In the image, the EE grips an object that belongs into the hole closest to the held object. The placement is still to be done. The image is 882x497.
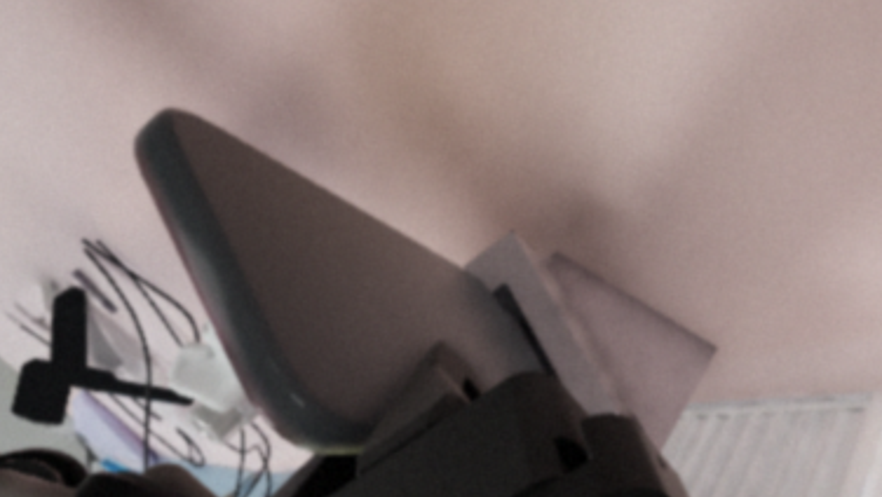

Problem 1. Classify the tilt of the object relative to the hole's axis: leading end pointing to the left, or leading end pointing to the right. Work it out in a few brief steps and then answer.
Leading end at (520, 360)
50 mm back along its center line: (471, 345)
If it were straight, that would be at (461, 322)
The difference has a component of 9.9 px to the right
At about 2.52 px/mm, that's 9.9 / 2.52 = 3.9 mm
Its tail end leans asin(3.9 / 50) = 4° that way, so its leading end points to the left
=> left
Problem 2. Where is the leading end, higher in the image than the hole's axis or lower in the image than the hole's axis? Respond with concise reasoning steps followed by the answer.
Leading end at (520, 360), hole at (532, 358)
Gap along the axis ≈ 6.2 mm
Pushed straight in, it lands at (526, 364)
Its miss has a component of 5.6 px toward the bottom of the picture
Scale that way ≈ 2.22 px/mm
Offset = 5.6 / 2.22 = 2.5 mm
=> lower
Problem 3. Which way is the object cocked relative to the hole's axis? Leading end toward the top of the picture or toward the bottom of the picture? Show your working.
Leading end at (520, 360)
50 mm back along its center line: (471, 345)
If it were straight, that would be at (461, 322)
The difference has a component of 22.9 px toward the bottom of the picture
At about 2.71 px/mm, that's 22.9 / 2.71 = 8.5 mm
Its tail end leans asin(8.5 / 50) = 10° that way, so its leading end points toward the top of the picture
=> up
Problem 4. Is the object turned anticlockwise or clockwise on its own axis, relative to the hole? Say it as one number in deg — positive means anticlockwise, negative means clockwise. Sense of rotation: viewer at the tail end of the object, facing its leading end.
-1
